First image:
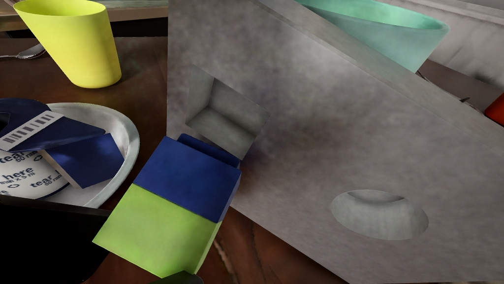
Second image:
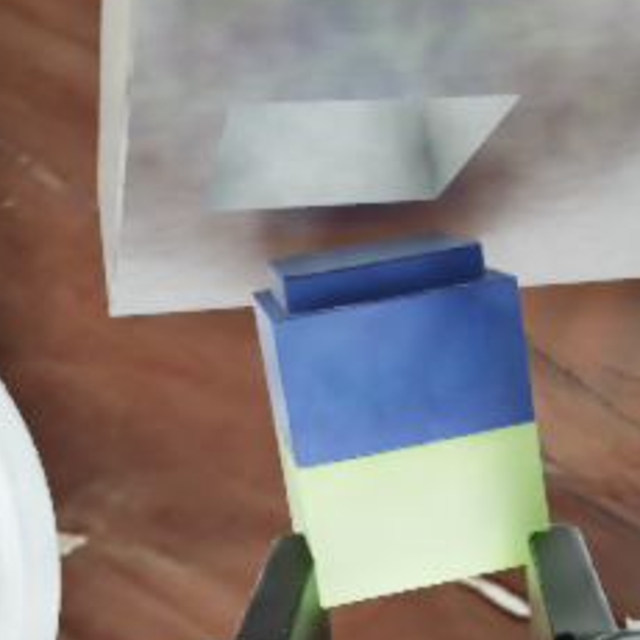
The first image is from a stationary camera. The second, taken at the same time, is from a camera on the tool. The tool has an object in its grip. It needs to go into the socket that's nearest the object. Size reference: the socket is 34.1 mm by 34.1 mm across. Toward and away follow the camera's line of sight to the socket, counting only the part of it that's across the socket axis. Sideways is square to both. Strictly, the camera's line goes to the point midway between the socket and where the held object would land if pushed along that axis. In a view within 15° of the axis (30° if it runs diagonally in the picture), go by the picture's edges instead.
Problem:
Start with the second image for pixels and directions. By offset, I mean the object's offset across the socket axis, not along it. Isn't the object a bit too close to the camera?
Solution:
No
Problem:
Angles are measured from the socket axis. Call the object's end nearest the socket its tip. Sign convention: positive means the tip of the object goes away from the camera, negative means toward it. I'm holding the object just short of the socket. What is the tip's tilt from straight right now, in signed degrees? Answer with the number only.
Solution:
-23
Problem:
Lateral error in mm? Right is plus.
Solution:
0.9 mm
